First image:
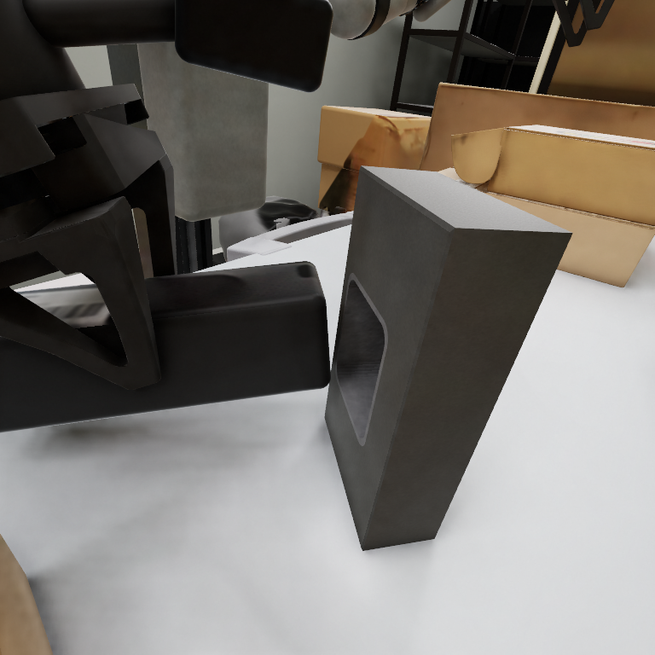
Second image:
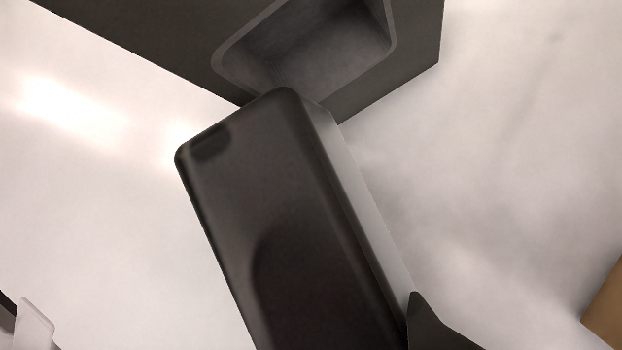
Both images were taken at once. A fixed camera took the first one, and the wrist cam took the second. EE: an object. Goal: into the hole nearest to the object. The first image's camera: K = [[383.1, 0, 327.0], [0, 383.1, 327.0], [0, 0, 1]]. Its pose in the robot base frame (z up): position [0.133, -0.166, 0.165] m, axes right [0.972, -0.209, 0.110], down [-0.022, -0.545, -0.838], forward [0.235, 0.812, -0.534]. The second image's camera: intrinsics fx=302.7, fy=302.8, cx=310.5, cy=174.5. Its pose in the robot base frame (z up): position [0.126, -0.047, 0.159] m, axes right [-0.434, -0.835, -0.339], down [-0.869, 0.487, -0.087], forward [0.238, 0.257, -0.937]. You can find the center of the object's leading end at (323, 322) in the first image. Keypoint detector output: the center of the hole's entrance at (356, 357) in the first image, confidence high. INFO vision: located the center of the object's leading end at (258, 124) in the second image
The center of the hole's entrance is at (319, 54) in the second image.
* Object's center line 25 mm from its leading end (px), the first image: (271, 328)
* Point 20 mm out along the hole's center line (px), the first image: (309, 359)
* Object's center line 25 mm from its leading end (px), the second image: (288, 188)
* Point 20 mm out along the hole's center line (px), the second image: (347, 104)
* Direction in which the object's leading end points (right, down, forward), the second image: [-0.43, -0.90, 0.07]
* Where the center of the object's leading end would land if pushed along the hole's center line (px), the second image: (249, 106)
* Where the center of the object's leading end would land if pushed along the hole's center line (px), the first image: (338, 322)
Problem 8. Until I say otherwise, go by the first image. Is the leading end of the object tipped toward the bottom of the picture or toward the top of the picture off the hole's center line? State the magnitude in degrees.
5.5 degrees up
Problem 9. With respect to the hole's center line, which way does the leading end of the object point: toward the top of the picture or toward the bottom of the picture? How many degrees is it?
5.5 degrees up
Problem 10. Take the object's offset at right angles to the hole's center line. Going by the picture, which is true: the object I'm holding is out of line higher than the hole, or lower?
higher
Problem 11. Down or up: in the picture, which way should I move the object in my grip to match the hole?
down
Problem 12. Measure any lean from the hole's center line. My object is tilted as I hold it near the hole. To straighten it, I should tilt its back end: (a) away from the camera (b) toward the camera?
b
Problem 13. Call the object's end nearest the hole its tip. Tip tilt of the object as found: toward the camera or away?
As found, the tip is tilted 7.9° toward the camera.
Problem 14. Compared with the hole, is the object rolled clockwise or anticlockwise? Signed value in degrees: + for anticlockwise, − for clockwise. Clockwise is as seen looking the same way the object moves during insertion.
0.2
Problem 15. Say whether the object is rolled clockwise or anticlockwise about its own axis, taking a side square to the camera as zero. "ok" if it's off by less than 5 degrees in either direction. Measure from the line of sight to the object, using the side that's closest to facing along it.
Clockwise
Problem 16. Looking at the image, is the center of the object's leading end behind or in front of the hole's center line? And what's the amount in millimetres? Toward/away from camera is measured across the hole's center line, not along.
25.8 mm behind
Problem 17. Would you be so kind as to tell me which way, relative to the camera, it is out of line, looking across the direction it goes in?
Away from the camera
